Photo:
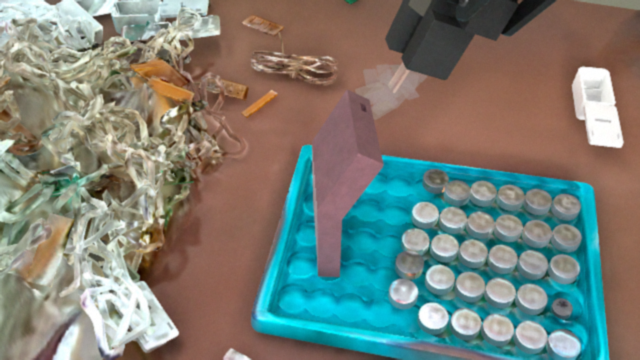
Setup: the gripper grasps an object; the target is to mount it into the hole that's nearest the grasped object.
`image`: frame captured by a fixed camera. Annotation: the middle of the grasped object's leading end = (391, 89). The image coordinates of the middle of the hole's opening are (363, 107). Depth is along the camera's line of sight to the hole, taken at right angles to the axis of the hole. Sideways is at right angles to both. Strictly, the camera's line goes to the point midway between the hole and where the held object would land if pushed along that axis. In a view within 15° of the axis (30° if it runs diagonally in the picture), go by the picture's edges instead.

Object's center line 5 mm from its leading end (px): (398, 77)
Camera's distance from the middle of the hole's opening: 22.9 cm
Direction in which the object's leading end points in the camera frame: [-0.45, 0.71, 0.54]
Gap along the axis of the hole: 15 mm
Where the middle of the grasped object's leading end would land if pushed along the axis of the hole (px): (367, 122)
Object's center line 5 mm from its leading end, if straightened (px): (399, 78)
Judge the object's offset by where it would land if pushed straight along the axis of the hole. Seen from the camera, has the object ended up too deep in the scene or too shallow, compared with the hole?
Too shallow
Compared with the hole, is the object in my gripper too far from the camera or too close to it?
It's too close to the camera.
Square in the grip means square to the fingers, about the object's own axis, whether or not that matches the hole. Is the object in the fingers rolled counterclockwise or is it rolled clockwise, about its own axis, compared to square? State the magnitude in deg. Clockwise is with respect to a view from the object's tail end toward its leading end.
Unclear from this view: probably between 14.0° clockwise and 25.0° counterclockwise. I'd look again from closer, or from another side.
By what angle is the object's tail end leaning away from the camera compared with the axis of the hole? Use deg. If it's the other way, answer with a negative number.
-1.0
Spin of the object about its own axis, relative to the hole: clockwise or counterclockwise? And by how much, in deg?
Can't tell exactly from this view: somewhere between 4.0° clockwise and 34.0° counterclockwise. I'd look again from closer, or from another side.
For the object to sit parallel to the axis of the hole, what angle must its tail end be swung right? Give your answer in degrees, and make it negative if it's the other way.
2.4
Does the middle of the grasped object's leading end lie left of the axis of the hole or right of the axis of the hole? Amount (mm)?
Right, 4 mm
